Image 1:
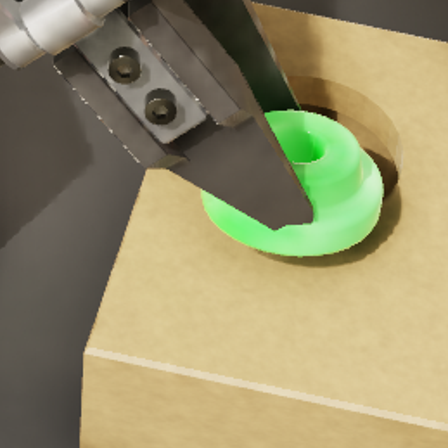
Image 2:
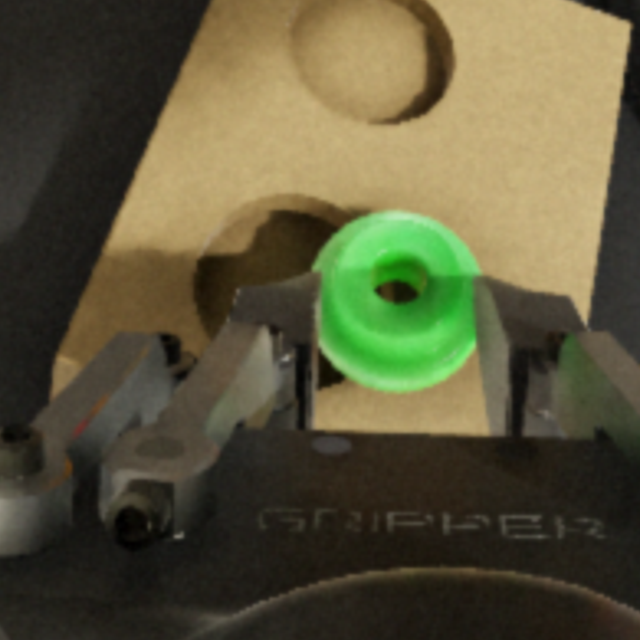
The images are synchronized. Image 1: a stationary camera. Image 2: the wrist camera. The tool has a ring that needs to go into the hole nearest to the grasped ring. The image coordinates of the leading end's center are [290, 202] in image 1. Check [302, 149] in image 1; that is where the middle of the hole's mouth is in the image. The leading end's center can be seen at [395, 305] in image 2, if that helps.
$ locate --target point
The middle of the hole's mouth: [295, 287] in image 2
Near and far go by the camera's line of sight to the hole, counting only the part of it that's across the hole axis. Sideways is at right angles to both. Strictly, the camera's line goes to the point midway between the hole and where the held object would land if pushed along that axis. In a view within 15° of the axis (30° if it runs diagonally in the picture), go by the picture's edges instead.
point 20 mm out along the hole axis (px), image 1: [311, 75]
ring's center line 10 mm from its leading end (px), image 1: [296, 158]
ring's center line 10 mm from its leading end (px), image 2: [397, 282]
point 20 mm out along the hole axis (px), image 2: [316, 245]
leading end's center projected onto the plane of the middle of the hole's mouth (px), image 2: [388, 315]
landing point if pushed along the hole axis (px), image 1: [287, 222]
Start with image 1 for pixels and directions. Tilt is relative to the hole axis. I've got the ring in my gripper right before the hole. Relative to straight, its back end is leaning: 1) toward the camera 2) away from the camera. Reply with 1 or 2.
2
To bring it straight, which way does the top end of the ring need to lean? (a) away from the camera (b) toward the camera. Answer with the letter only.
b
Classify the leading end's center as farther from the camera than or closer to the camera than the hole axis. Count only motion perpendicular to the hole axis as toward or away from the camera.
closer
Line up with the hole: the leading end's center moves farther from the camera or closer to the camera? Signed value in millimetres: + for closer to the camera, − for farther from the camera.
-18.6
